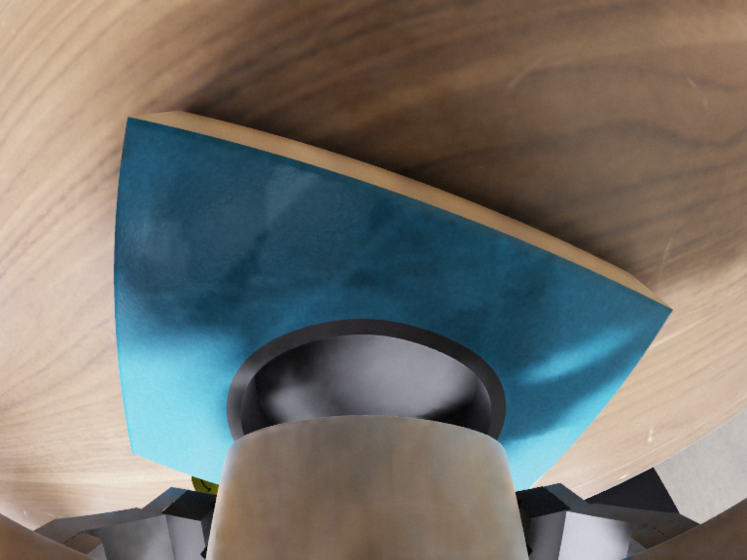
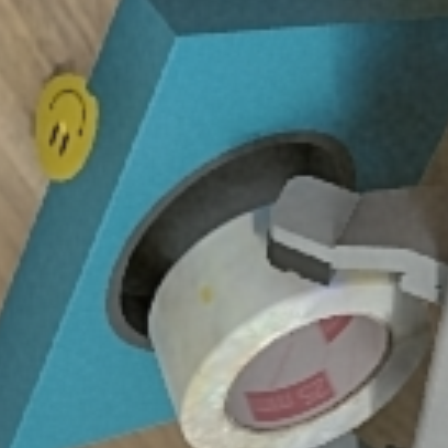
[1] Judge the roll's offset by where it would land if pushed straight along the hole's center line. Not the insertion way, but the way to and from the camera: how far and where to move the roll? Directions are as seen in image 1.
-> 1.1 mm farther from the camera

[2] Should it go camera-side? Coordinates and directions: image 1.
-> No.

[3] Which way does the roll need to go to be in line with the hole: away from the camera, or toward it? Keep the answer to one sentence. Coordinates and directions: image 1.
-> It needs to go away from the camera.

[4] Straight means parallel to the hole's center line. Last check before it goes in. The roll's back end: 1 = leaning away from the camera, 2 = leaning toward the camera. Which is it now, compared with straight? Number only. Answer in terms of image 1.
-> 1

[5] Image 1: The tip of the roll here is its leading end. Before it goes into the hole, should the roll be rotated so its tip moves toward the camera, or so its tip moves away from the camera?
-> It should be rotated so its tip moves away from the camera.
